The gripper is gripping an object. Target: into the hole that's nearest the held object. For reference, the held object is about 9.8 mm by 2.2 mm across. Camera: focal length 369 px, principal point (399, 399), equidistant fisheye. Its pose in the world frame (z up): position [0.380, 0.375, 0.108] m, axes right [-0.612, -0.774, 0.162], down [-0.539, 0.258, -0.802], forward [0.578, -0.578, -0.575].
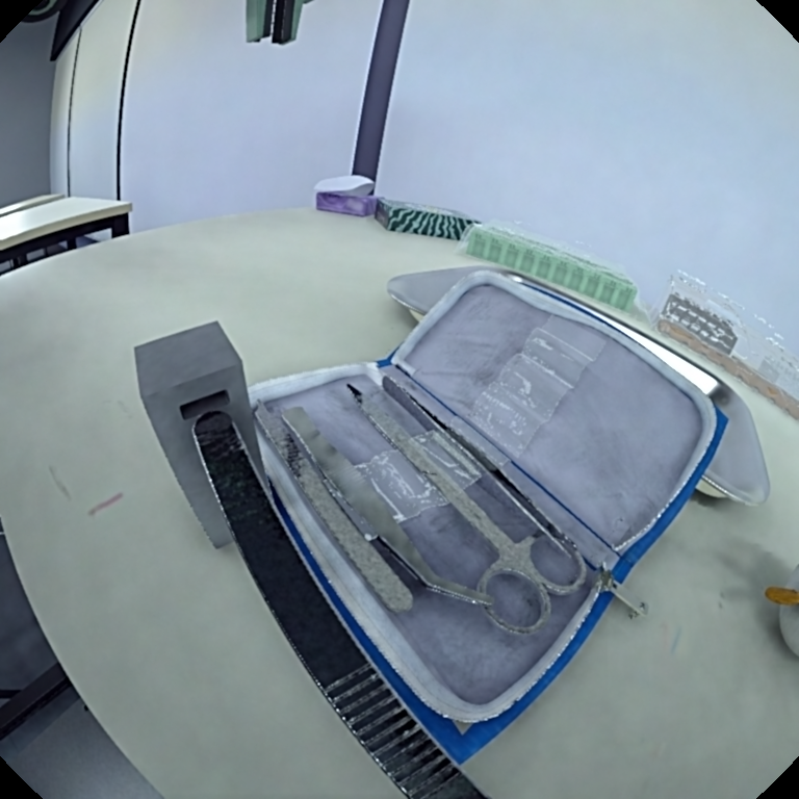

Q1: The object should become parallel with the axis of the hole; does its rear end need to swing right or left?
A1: Right
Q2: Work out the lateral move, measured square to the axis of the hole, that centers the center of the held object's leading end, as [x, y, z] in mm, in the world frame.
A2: [0.0, 0.1, 2.4]
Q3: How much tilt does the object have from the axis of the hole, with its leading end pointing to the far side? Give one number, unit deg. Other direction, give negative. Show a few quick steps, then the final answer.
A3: Leading end at (207, 414)
50 mm back along its center line: (306, 615)
If it were straight, that would be at (310, 606)
The difference has a component of 6.3 px to the far side
At about 2.1 px/mm, that's 6.3 / 2.1 = 3.0 mm
Its rear end leans asin(3.0 / 50) = 3° that way, so its leading end points to the near side
Final answer: -3
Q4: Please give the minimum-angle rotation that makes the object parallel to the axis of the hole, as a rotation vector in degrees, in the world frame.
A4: [0, 4, 1]
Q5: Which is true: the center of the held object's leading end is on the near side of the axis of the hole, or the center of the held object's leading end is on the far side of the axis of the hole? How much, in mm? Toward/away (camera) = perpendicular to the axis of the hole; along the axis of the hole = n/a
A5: Far side, 2.4 mm
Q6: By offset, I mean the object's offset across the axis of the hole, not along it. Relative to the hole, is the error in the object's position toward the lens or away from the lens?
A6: Away from the lens
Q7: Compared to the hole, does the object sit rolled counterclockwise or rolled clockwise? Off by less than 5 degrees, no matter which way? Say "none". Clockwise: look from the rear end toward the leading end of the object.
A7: none
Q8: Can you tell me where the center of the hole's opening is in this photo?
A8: (205, 404)
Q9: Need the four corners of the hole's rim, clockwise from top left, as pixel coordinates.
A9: (178, 406), (227, 388), (230, 403), (183, 421)
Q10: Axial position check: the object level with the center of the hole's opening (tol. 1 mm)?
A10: Yes
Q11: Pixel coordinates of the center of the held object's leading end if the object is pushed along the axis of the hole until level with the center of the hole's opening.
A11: (207, 413)
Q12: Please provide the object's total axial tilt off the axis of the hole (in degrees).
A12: 4 degrees
